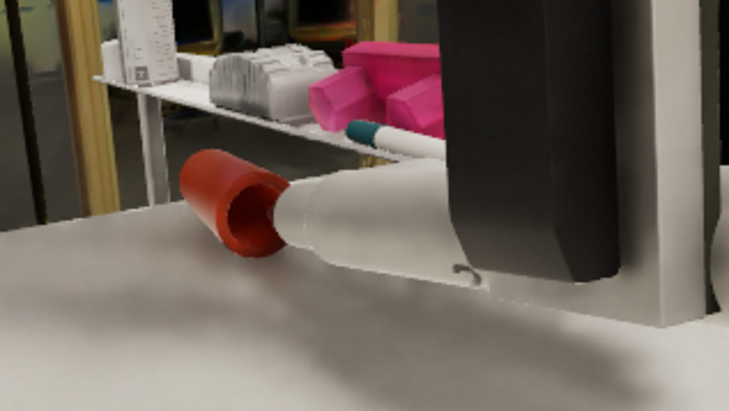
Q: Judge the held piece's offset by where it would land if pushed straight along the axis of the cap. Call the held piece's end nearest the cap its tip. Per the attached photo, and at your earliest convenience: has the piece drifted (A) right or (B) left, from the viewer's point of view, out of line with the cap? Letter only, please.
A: A
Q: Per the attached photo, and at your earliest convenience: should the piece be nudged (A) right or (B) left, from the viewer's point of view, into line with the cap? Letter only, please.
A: B
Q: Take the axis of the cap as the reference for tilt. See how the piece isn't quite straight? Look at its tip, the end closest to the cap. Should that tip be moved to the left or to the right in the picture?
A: Right
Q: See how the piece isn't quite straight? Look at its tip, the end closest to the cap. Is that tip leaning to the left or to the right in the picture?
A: Left
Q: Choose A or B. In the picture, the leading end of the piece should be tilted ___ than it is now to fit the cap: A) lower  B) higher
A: B
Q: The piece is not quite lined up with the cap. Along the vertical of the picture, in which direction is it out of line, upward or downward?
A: Upward
